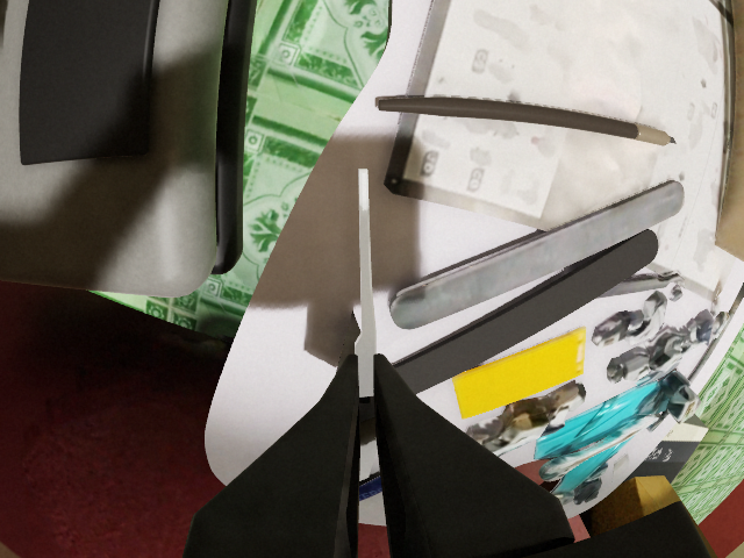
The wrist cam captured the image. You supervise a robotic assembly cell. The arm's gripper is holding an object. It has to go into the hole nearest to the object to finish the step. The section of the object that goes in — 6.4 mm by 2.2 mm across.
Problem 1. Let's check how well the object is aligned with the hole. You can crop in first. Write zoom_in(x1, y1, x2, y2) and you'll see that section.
zoom_in(300, 300, 420, 420)
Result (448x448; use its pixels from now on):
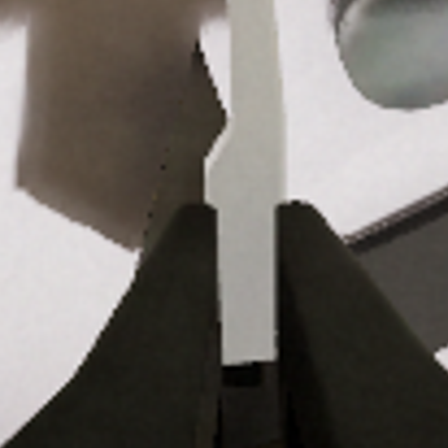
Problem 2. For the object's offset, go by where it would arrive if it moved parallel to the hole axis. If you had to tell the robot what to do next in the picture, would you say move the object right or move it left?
I'd say move it left.
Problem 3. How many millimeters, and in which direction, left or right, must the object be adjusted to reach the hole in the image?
2.0 mm, left
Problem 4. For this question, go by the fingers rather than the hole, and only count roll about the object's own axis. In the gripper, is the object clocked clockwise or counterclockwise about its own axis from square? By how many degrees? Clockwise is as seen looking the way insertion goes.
5° counterclockwise
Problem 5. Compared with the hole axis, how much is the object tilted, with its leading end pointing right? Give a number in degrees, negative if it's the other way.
11
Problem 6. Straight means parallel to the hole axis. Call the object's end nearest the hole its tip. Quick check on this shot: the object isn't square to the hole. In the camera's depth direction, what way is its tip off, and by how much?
Away from the camera, 5°
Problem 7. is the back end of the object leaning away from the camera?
no
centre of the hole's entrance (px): (222, 372)
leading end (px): (249, 358)
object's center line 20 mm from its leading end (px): (242, 177)
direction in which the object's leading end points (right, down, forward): [0.02, 0.89, 0.45]
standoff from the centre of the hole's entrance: 2.6 mm
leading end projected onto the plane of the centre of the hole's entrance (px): (244, 379)
